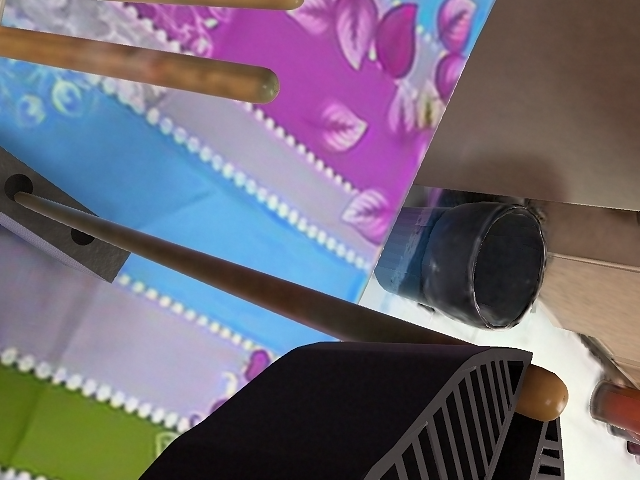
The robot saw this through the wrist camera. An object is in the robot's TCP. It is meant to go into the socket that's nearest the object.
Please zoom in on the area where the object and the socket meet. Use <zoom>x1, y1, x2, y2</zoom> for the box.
<zoom>0, 150, 100, 250</zoom>
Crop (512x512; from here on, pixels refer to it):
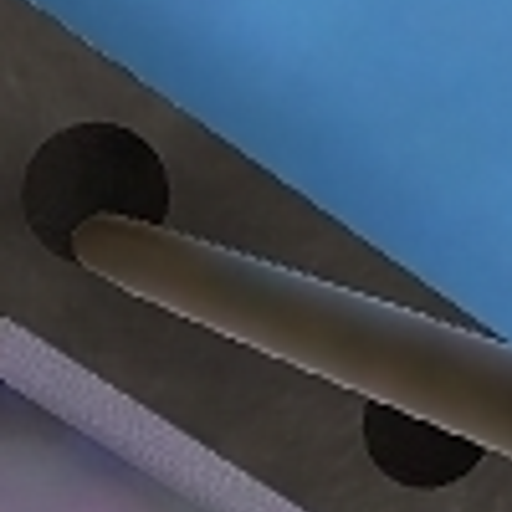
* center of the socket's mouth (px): (96, 194)
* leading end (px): (94, 239)
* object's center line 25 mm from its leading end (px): (207, 281)
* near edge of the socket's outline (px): (23, 176)
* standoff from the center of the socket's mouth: 2 mm
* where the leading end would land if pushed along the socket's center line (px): (84, 236)
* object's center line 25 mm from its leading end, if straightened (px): (226, 272)
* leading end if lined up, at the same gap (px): (107, 196)
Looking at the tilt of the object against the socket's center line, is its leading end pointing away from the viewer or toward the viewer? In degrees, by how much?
2.4 deg away
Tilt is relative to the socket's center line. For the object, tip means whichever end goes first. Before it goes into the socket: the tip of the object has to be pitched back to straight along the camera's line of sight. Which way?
Toward the lens
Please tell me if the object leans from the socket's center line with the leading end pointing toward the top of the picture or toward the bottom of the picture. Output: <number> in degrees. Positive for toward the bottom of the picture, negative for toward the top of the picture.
-2.0
